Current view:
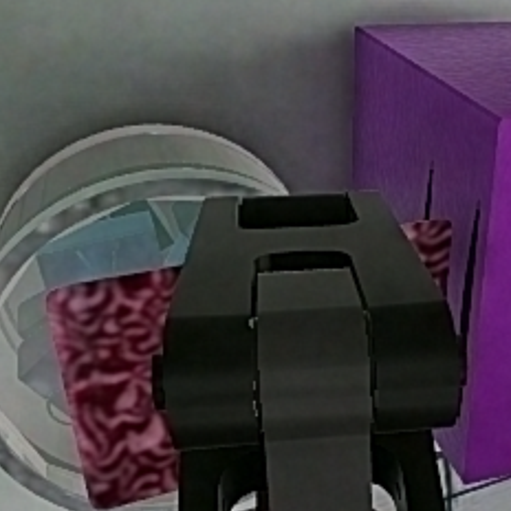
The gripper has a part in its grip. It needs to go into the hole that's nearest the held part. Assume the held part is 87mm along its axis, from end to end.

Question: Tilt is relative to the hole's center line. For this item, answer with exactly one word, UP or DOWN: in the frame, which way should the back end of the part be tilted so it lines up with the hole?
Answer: UP
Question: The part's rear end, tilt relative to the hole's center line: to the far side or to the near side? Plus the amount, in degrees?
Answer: Near side, 2 deg
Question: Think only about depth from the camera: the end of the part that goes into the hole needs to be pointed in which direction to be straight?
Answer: Toward the camera
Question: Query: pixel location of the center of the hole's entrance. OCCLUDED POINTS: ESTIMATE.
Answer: (465, 318)
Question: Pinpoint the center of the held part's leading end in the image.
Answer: (446, 321)
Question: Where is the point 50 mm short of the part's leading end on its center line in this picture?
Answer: (244, 366)
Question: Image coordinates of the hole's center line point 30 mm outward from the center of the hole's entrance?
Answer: (348, 336)
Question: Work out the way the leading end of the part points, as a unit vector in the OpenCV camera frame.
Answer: [0.91, -0.19, 0.38]
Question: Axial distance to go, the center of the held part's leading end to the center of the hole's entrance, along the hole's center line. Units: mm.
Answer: 5 mm
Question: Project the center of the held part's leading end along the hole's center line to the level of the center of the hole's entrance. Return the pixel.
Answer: (464, 318)
